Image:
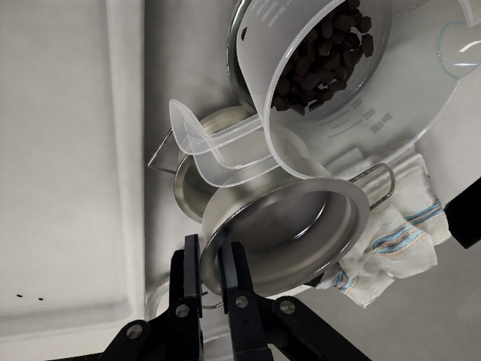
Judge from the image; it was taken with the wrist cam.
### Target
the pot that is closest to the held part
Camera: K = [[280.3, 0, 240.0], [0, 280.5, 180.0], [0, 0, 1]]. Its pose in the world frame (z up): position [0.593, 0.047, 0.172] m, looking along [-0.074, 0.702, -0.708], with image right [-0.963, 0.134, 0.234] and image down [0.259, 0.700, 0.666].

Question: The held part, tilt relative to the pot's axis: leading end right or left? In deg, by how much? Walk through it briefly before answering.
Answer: Leading end at [268, 210]
30 mm back along its center line: [289, 249]
If it were straight, that would be at [285, 251]
The difference has a component of 4.6 px right
At about 1.84 px/mm, that's 4.6 / 1.84 = 2.5 mm
Its tail end leans asin(2.5 / 30) = 5° that way, so its leading end points left
So: left, 5 deg

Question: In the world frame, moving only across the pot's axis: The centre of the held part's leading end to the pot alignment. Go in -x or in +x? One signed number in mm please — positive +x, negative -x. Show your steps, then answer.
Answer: Move right ≈ -8.0 mm, along [-0.99, -0.15, 0.00]
Move away from the camera ≈ 2.1 mm, along [-0.15, 0.99, 0.00]
x: -8.0 × -0.99 + 2.1 × -0.15 = 7.6 mm
So: 7.6

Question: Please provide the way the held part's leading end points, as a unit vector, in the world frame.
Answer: [0.08, 0.02, -1.00]

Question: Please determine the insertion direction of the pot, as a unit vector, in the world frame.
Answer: [0.00, 0.00, -1.00]

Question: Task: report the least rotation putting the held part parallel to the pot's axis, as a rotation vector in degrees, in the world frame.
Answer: [-1, 5, 0]
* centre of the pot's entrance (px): [245, 184]
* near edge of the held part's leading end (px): [251, 163]
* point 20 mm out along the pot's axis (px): [252, 205]
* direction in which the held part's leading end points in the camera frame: [-0.31, -0.63, 0.72]
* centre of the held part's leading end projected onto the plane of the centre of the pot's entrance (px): [255, 178]
